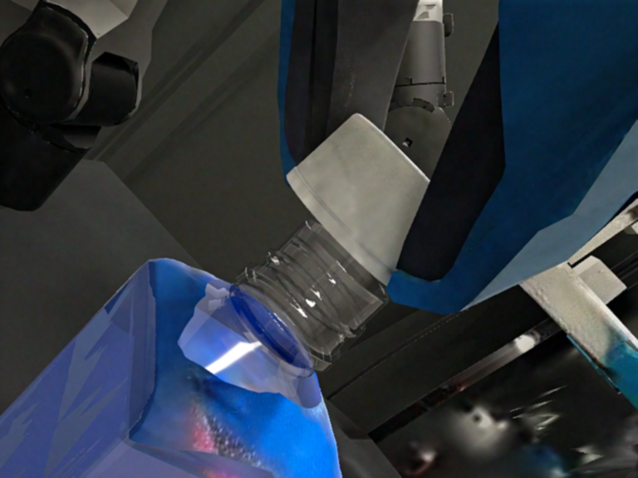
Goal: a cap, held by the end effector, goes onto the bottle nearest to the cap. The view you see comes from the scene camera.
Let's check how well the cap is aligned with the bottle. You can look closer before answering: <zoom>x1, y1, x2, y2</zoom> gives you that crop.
<zoom>200, 100, 460, 360</zoom>
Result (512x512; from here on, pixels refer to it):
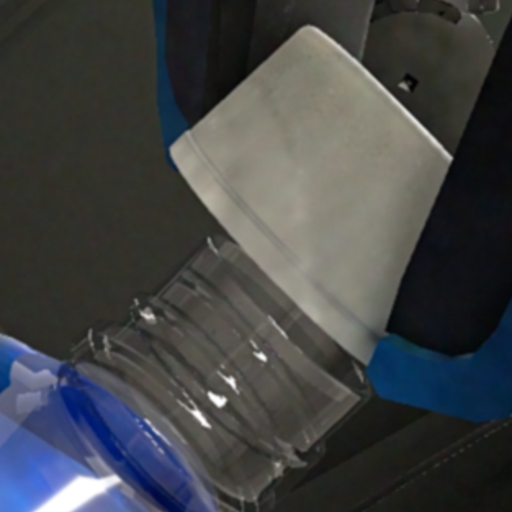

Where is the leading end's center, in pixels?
(280, 259)

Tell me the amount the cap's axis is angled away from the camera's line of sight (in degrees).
84

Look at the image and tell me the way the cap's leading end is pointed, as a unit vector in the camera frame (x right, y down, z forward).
[-0.71, 0.69, 0.15]

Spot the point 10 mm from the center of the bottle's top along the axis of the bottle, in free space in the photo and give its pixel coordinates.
(341, 262)

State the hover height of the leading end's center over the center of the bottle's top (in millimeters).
5.8

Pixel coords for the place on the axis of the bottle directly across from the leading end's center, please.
(320, 282)

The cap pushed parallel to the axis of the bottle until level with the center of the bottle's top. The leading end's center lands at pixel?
(248, 290)

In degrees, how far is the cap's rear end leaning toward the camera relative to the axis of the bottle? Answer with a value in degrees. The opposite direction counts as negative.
-1

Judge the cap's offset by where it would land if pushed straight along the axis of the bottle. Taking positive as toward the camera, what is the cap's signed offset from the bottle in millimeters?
+14.4 mm

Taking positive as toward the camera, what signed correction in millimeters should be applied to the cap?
-14.4 mm
